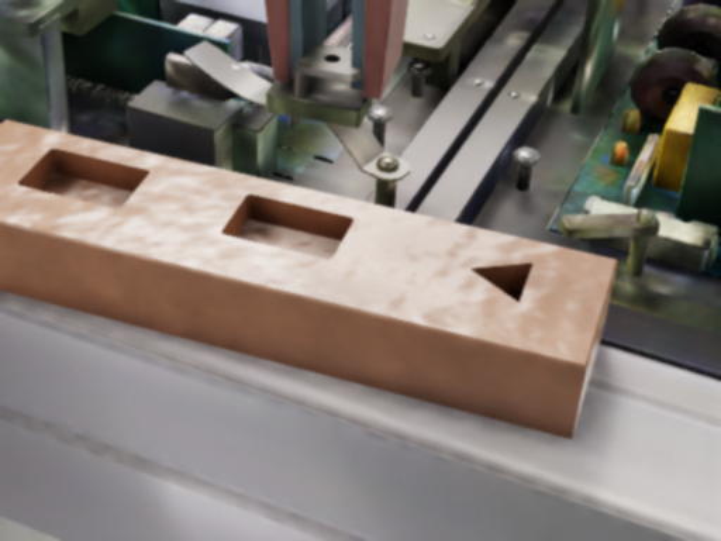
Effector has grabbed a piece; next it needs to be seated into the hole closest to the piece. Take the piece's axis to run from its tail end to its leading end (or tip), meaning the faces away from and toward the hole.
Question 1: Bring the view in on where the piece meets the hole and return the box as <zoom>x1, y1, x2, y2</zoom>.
<zoom>160, 0, 480, 320</zoom>
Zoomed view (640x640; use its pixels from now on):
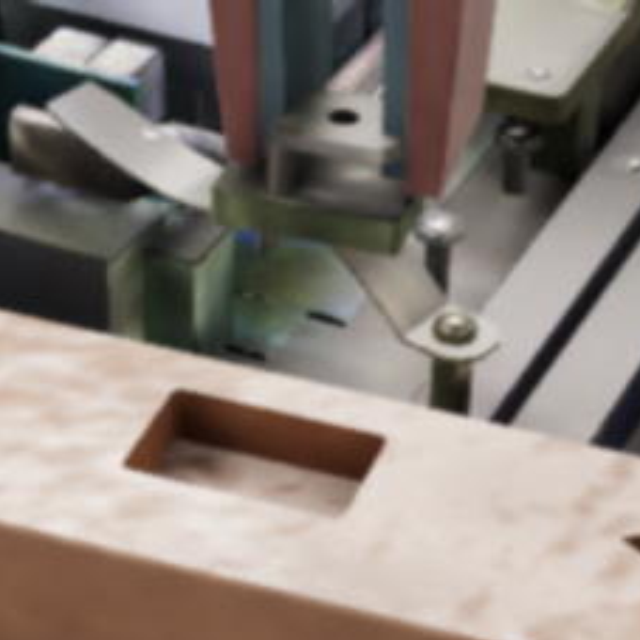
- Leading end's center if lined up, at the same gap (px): [260, 237]

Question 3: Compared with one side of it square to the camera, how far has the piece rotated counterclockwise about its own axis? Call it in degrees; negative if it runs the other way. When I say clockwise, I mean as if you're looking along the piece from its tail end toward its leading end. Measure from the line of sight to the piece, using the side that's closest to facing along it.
-16
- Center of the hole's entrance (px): [255, 451]
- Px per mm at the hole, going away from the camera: 4.7
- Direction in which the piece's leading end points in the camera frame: [-0.05, 0.80, 0.60]
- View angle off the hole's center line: 54°
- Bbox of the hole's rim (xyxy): [118, 387, 389, 520]
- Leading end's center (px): [317, 214]

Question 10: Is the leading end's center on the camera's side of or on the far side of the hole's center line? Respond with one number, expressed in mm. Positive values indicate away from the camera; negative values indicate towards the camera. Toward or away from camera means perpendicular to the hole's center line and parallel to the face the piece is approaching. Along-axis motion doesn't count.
6

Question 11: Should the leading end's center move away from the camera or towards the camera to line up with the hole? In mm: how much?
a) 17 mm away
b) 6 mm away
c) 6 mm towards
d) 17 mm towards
c
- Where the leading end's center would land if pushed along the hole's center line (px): [309, 427]

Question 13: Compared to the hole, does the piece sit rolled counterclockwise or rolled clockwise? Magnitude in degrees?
3° counterclockwise

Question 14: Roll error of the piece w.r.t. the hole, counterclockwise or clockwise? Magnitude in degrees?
3° counterclockwise
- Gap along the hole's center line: 31 mm

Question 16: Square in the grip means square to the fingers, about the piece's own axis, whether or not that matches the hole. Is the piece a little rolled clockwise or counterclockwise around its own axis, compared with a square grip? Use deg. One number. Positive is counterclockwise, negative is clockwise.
1

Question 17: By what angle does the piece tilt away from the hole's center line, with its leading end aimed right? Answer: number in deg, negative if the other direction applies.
0

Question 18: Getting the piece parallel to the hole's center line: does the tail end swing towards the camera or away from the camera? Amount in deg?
1° towards
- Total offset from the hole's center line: 9 mm
